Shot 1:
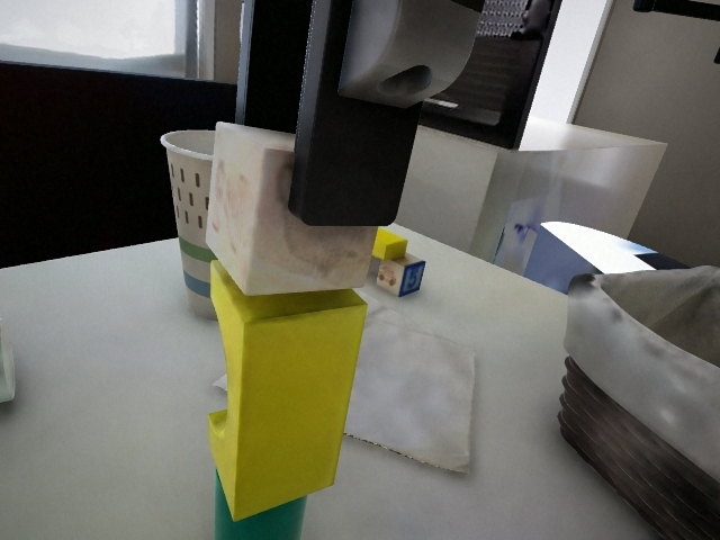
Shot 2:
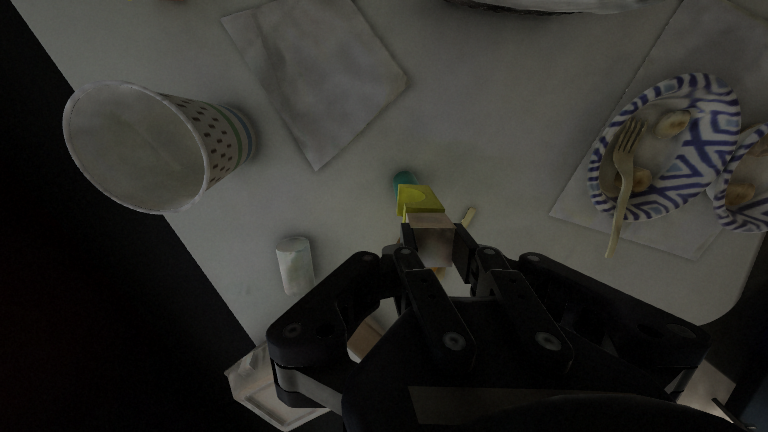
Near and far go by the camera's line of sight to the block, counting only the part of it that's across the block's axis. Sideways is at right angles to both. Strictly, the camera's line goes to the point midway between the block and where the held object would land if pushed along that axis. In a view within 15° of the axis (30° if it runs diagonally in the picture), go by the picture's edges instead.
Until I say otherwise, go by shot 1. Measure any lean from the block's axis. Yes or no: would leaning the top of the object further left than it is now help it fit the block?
yes
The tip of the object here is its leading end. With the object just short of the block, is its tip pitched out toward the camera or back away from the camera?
Out toward the camera
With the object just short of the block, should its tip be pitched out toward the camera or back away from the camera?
Back away from the camera
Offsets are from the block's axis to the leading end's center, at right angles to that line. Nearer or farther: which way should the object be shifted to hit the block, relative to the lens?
Farther
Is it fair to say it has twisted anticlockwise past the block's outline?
Yes
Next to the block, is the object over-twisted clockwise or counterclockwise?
counterclockwise
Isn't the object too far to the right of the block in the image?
No
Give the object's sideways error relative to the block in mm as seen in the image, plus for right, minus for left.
-1.3 mm
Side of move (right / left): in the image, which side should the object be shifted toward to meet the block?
Right
